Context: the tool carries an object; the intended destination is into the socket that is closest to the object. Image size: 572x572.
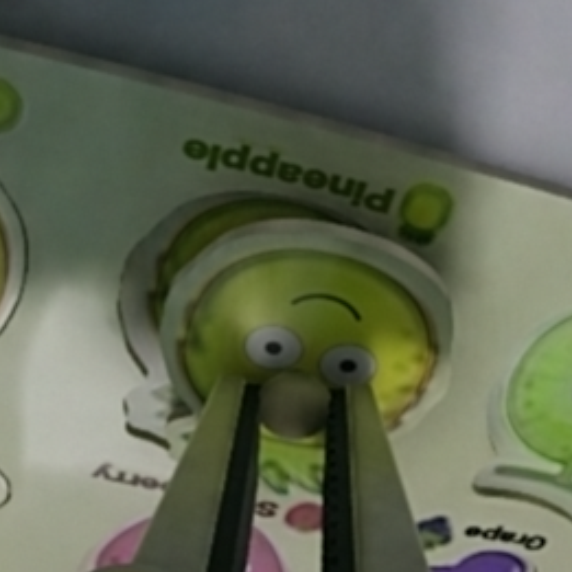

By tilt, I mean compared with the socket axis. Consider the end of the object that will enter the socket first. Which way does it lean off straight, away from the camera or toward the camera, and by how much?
Toward the camera, 6°

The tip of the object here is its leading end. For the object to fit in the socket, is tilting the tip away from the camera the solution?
Yes

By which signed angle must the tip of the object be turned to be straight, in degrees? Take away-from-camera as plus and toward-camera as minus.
+6°

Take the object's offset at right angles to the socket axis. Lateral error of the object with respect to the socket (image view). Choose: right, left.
Right

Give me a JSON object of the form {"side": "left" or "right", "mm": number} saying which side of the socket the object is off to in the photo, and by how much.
{"side": "right", "mm": 9}

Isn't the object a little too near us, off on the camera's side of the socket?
Yes

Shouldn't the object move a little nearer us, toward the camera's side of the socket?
No

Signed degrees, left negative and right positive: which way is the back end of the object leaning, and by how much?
-4°

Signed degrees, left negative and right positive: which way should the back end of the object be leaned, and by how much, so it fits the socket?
+4°

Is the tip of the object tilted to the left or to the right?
The tip is tilted to the right.
